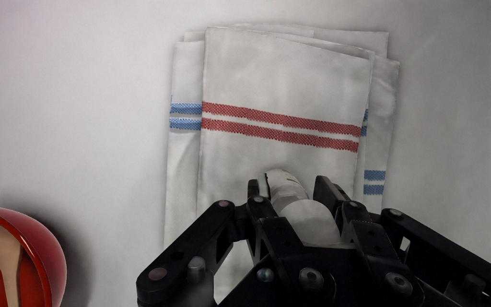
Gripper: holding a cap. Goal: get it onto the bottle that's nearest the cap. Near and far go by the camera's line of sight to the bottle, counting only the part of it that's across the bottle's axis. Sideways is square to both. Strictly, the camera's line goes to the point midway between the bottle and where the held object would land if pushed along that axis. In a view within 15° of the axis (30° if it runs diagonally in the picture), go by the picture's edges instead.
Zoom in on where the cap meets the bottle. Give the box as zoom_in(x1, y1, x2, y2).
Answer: zoom_in(230, 160, 350, 280)
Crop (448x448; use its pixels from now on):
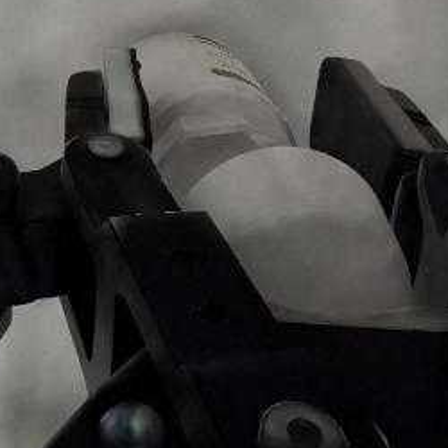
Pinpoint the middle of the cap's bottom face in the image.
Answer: [275, 256]
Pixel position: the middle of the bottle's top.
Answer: [222, 198]
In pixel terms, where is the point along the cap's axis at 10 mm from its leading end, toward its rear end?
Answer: [293, 294]
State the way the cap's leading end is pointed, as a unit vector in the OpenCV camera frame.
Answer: [0.01, -0.19, 0.98]
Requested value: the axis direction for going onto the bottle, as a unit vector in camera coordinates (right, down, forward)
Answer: [0.01, -0.06, 1.00]
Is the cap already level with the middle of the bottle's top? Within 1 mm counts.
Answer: No
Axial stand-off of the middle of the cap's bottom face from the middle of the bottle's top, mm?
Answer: 30 mm
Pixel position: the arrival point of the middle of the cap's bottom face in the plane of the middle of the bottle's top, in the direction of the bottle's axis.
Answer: [235, 191]
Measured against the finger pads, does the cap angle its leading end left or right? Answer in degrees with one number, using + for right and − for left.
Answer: 0
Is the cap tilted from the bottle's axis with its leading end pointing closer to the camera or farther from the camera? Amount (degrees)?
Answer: 6° closer
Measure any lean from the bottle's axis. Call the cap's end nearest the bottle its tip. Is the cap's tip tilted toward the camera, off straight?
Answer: Yes.
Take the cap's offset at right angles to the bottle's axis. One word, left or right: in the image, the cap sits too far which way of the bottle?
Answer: right
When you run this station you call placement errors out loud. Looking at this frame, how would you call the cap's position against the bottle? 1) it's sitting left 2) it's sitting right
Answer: 2
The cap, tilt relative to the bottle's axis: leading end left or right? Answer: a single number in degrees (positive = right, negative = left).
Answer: 4
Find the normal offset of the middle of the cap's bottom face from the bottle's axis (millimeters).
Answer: 3
